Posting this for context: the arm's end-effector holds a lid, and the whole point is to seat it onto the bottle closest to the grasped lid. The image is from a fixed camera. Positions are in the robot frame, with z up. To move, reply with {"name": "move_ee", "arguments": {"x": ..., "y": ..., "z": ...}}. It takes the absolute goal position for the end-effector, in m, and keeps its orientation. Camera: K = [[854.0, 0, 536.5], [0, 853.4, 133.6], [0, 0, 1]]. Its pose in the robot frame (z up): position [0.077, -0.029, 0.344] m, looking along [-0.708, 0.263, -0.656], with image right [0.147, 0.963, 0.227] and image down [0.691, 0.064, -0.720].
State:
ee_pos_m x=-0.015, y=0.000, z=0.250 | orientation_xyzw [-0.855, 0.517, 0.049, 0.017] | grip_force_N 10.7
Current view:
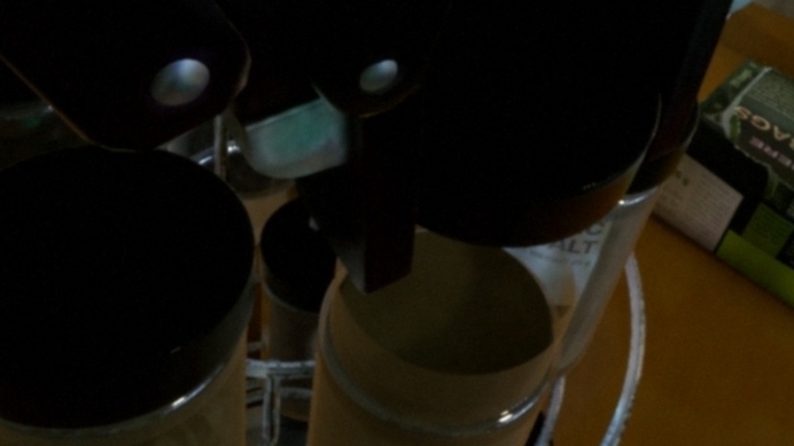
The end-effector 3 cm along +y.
{"name": "move_ee", "arguments": {"x": -0.015, "y": 0.030, "z": 0.250}}
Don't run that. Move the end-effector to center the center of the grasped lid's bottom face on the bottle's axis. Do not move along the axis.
{"name": "move_ee", "arguments": {"x": -0.007, "y": -0.001, "z": 0.250}}
